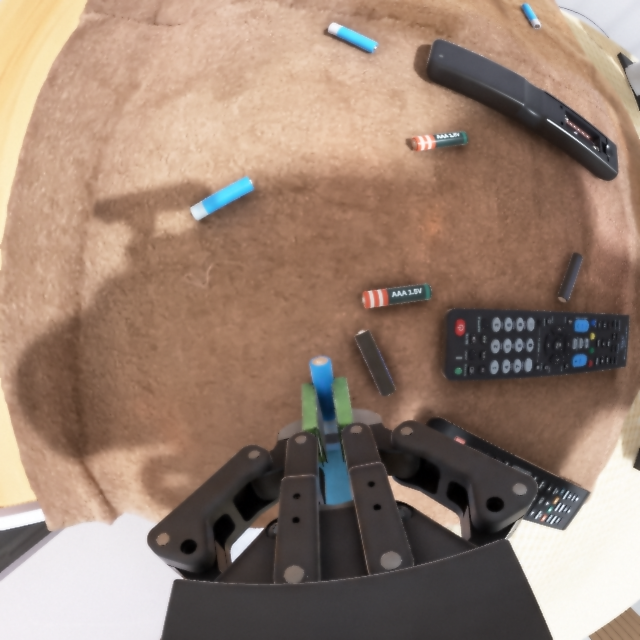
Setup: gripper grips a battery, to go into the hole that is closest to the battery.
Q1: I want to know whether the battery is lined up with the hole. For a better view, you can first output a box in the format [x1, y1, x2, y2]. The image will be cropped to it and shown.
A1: [290, 360, 390, 460]
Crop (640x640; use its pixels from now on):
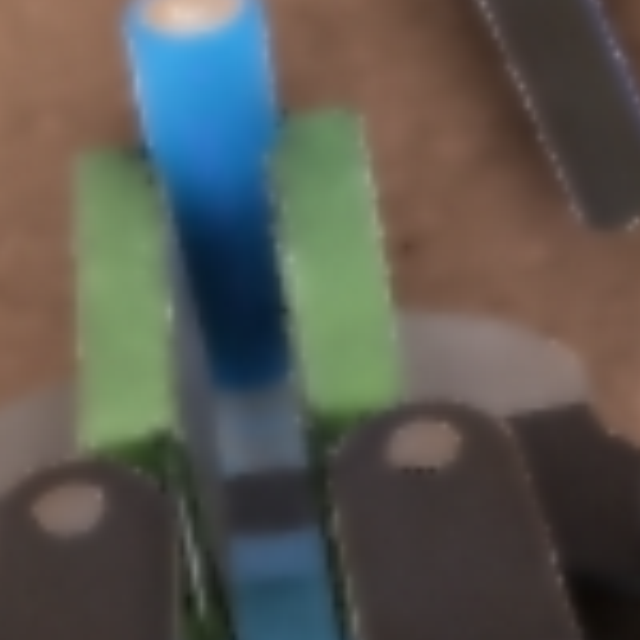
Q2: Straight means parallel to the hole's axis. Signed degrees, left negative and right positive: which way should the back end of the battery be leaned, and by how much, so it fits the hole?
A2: +2°
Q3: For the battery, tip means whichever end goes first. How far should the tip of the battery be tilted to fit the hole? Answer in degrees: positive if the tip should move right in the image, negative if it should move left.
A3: -2°
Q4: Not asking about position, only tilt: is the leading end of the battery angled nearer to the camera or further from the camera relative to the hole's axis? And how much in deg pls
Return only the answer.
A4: 21 deg further
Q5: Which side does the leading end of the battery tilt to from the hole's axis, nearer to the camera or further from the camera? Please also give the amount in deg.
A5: 21 deg further
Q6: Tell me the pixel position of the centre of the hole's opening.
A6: (271, 500)
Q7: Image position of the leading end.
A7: (260, 428)
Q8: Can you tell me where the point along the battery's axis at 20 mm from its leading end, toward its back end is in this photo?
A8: (231, 250)
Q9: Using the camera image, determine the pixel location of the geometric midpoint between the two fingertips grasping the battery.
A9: (229, 234)
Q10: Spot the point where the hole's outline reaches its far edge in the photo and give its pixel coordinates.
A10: (268, 469)
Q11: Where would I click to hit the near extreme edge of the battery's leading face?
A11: (265, 468)
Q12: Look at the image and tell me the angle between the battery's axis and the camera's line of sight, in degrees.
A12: 48
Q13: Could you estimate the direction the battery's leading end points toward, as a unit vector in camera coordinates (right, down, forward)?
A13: [0.14, 0.91, 0.39]
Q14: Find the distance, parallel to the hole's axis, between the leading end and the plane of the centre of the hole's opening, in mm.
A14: 6.0 mm
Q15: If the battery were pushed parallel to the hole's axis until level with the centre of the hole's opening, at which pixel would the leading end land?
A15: (266, 490)
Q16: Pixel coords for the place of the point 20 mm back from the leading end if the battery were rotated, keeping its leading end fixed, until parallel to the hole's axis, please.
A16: (237, 210)
